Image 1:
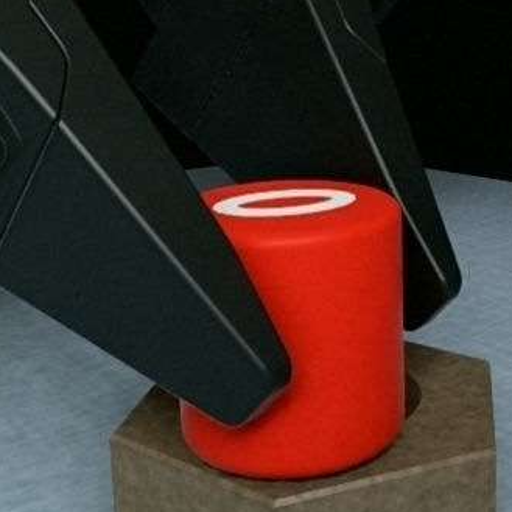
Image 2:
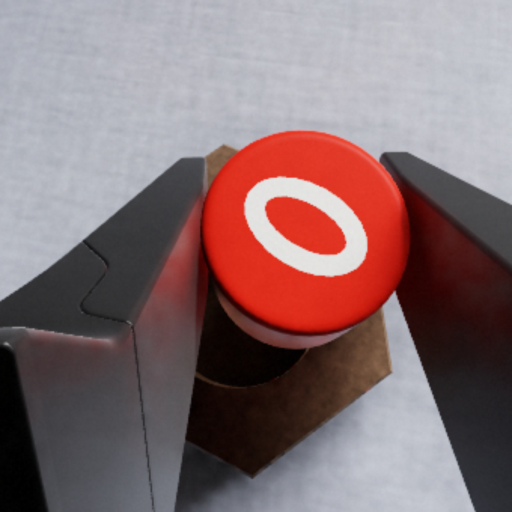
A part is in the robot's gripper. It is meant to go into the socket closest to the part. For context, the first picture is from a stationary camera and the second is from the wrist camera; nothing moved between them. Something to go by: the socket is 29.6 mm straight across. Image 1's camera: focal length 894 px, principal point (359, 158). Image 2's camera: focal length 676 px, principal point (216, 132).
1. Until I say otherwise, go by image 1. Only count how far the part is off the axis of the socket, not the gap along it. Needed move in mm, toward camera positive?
-10.7 mm
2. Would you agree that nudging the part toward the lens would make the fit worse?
Yes
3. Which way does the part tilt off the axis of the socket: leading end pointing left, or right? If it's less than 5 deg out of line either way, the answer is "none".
none
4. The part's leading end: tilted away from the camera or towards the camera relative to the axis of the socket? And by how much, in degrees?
2 deg away
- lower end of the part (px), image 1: (294, 423)
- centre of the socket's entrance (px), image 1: (316, 393)
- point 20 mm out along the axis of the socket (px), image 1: (312, 256)
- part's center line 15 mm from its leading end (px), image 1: (289, 313)
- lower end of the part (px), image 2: (292, 264)
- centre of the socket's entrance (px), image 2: (237, 296)
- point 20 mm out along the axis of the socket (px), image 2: (230, 281)
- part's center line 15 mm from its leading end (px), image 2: (297, 246)
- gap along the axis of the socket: 0.09 cm
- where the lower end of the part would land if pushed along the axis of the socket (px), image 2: (292, 264)
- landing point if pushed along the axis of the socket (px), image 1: (294, 429)
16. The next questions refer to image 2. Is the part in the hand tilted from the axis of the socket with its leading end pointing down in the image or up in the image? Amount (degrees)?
1 deg down
